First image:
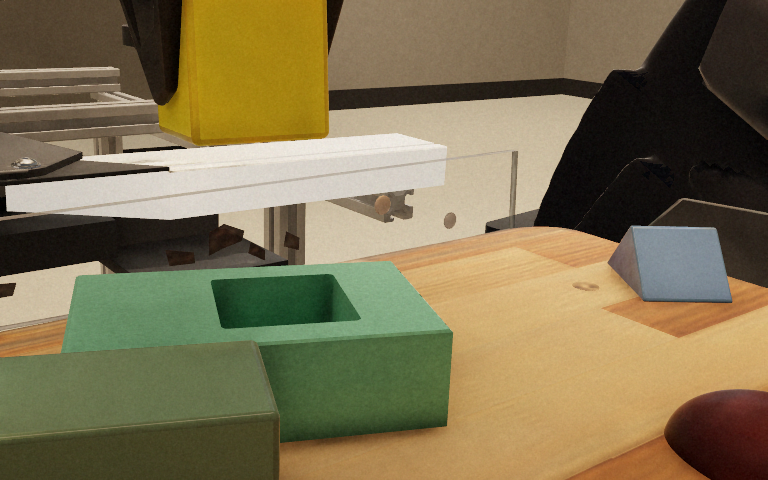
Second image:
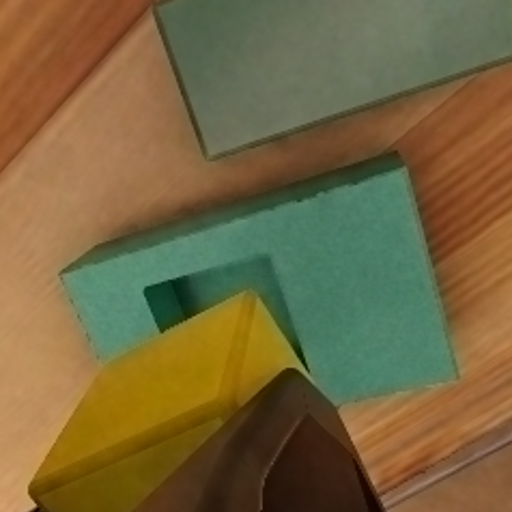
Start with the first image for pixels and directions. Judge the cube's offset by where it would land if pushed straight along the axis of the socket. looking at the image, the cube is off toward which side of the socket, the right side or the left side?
the left side

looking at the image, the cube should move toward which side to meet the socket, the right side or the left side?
the right side

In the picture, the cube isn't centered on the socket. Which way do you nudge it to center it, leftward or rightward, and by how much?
Rightward, 8.9 mm

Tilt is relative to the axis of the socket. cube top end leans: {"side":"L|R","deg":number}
{"side":"L","deg":2.0}

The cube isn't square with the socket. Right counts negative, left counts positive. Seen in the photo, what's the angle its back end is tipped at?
2.0°

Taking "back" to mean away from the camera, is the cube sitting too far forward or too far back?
too far forward

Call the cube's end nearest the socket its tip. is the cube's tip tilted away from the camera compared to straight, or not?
no

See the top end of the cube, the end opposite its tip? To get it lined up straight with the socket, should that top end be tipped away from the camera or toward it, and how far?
Toward the camera, 3.7 degrees.
